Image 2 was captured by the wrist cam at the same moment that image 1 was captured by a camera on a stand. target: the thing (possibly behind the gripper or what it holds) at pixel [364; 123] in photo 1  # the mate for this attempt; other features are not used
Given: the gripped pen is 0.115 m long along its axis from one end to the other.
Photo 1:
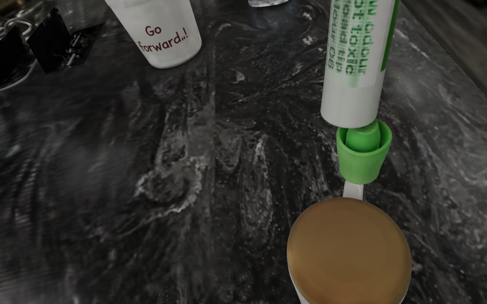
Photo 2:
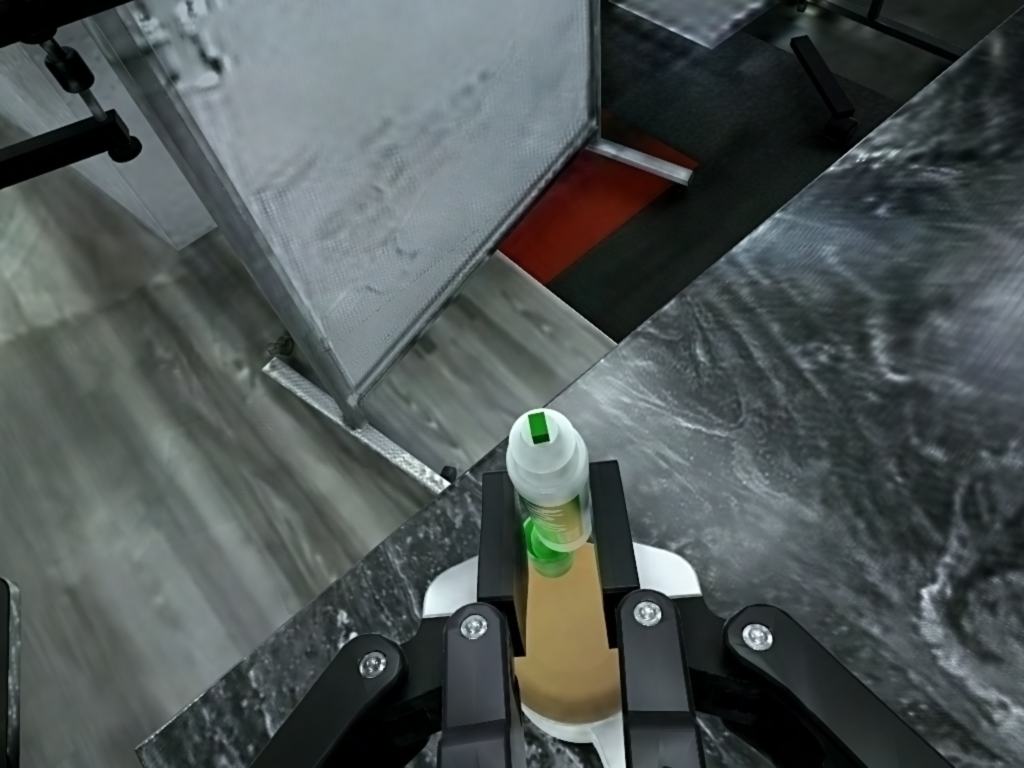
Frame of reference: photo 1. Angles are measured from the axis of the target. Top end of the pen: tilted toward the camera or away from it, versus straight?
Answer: Away
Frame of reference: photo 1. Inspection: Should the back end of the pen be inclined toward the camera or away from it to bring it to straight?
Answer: The back end should be inclined 11° toward the camera.
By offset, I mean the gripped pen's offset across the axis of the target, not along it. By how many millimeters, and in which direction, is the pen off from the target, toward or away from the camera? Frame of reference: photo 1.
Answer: 1.4 mm away from the camera
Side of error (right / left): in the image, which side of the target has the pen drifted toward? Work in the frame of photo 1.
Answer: Left
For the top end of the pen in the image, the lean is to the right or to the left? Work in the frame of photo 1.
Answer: right
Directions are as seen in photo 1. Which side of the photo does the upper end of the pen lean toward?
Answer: The right.
